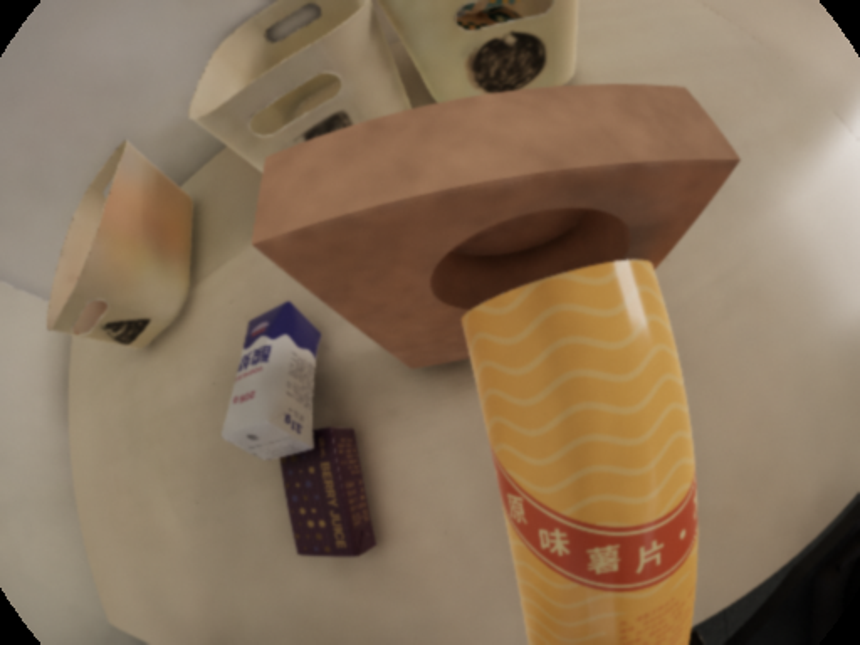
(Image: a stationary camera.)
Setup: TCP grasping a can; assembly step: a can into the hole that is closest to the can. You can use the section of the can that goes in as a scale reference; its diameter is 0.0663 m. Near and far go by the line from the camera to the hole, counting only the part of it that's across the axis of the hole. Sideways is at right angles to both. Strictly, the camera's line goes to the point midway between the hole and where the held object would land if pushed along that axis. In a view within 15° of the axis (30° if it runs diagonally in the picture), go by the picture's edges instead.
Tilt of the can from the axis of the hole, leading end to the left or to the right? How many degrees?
left, 1 degree
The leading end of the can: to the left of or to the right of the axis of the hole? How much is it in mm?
right, 5.4 mm
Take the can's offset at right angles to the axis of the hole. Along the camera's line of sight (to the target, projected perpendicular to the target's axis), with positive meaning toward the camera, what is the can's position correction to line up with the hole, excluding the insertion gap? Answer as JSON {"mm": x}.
{"mm": 7.2}
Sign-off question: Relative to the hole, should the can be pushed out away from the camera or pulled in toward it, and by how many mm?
In toward the camera, 7.2 mm
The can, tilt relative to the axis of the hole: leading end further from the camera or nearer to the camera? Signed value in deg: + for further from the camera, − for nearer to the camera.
-9
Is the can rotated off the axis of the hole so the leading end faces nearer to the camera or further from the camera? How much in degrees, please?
nearer, 9 degrees
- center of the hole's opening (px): [533, 271]
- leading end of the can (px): [558, 297]
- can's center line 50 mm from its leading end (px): [592, 443]
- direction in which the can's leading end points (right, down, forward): [-0.21, -0.96, 0.18]
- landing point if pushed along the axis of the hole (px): [551, 274]
